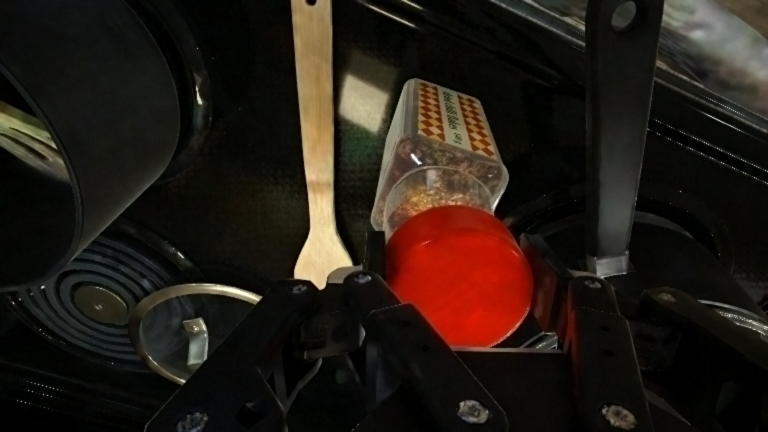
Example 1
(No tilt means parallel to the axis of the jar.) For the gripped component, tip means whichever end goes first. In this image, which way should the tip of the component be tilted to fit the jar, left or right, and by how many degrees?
Right, 6 degrees
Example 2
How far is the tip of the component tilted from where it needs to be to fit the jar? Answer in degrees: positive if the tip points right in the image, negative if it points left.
-6°
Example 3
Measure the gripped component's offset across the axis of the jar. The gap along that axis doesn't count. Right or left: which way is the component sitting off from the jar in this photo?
right
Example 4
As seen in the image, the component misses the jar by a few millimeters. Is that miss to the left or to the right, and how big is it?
To the right, 3.1 mm
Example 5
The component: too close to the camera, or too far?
Too far
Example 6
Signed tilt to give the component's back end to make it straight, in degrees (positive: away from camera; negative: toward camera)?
+9°
